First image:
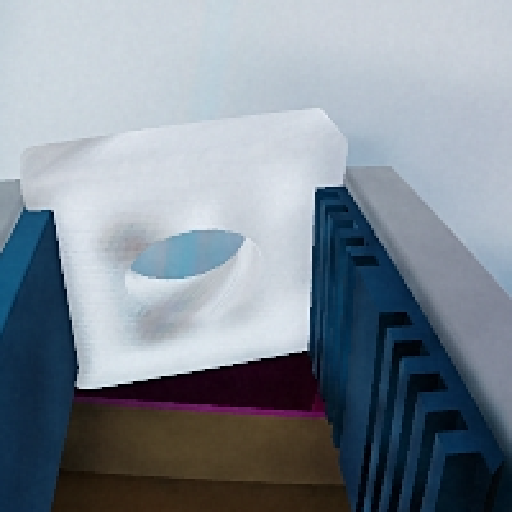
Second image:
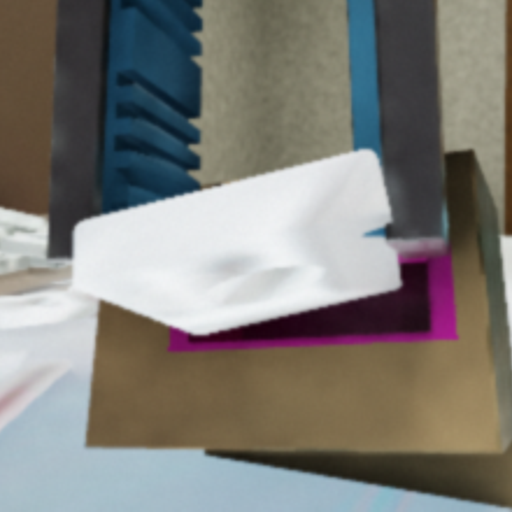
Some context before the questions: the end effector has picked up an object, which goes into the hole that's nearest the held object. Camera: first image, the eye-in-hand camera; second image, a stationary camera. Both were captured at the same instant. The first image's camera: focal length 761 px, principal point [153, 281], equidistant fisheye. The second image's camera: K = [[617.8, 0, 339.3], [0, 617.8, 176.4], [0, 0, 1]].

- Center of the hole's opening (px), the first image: [191, 370]
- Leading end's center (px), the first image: [193, 353]
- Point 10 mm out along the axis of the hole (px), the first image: [201, 304]
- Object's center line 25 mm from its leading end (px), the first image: [186, 177]
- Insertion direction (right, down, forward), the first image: [-0.08, 0.85, 0.53]
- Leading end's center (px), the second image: [294, 288]
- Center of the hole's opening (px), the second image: [301, 293]
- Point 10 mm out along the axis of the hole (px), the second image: [273, 284]
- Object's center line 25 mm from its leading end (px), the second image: [235, 229]
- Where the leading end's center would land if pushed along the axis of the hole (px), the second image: [302, 290]
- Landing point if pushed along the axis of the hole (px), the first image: [190, 372]
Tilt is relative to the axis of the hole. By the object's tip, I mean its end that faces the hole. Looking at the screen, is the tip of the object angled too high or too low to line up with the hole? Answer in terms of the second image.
Too low
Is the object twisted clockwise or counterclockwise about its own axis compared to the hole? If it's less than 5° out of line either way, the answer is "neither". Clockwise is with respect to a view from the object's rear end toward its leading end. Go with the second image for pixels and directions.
Counterclockwise
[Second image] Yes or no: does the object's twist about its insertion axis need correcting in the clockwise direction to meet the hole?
Yes
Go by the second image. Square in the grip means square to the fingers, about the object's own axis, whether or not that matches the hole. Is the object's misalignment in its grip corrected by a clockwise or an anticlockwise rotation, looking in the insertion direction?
Clockwise
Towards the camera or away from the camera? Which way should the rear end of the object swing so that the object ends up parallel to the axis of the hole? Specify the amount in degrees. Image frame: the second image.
Away, 5.6°
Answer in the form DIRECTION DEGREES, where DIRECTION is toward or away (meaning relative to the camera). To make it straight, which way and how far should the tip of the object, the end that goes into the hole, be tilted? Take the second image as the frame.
toward 5.6
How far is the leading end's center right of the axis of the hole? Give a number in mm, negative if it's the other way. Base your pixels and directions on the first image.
-0.1
